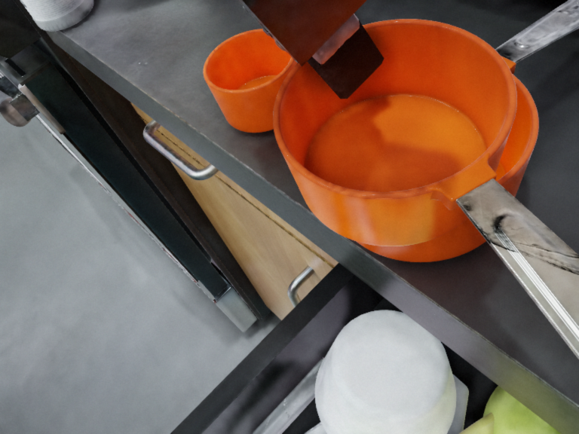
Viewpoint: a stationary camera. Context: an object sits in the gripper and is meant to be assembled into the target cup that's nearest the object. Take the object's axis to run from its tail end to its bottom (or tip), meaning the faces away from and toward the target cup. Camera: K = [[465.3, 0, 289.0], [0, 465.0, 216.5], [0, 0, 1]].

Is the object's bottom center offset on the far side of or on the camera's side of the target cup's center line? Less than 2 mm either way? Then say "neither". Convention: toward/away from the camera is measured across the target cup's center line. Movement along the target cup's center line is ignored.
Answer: camera's side
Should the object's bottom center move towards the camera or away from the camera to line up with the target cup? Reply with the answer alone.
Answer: away
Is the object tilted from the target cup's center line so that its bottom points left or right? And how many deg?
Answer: 0 deg
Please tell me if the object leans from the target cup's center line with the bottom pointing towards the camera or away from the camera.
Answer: away
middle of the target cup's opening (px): (417, 118)
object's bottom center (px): (391, 163)
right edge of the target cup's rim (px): (532, 109)
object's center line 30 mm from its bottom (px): (387, 107)
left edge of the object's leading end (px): (299, 168)
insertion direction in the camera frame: [0.22, 0.55, 0.80]
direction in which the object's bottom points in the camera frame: [0.23, 0.50, 0.84]
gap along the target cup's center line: 5 mm
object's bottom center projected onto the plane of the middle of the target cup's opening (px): (392, 171)
